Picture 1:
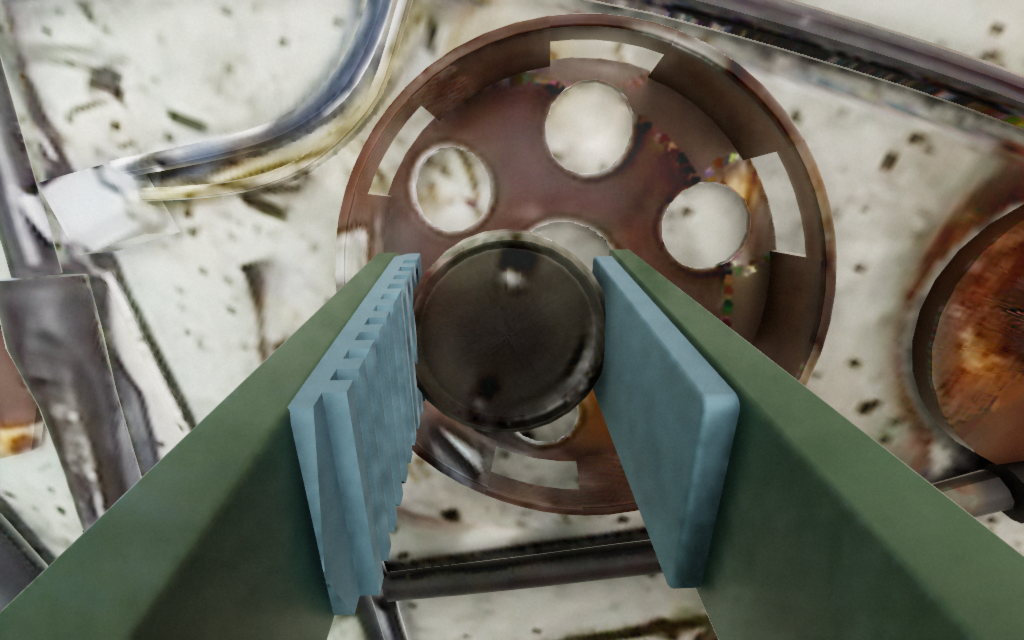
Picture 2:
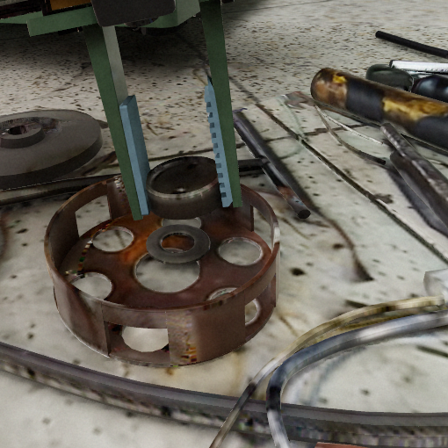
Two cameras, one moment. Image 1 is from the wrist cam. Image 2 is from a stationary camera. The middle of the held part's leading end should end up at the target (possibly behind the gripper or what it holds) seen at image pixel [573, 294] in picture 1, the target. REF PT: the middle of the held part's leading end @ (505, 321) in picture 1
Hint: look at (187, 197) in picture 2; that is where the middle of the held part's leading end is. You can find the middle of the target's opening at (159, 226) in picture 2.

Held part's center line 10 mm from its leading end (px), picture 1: (506, 337)
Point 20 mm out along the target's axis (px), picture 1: (576, 316)
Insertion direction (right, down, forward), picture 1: [0.10, -0.23, 0.97]
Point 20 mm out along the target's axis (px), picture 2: (156, 185)
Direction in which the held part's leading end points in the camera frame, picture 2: [0.21, 0.91, 0.35]
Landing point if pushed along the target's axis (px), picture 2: (189, 222)
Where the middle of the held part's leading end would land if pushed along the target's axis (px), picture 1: (512, 307)
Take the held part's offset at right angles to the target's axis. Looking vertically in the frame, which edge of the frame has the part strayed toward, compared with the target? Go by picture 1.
The bottom edge
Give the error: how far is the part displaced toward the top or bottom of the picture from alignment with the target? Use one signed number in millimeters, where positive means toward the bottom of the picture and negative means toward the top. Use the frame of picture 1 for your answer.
+2.9 mm
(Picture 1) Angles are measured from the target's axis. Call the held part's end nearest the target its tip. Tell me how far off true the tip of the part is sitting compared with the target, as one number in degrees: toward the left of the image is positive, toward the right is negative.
7.7°
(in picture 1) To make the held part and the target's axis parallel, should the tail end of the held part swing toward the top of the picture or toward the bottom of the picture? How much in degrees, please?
Up, 1.3°
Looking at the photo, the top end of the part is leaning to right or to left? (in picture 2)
left
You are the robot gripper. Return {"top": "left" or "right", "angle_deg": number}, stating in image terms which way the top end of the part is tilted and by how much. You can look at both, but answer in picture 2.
{"top": "left", "angle_deg": 7.6}
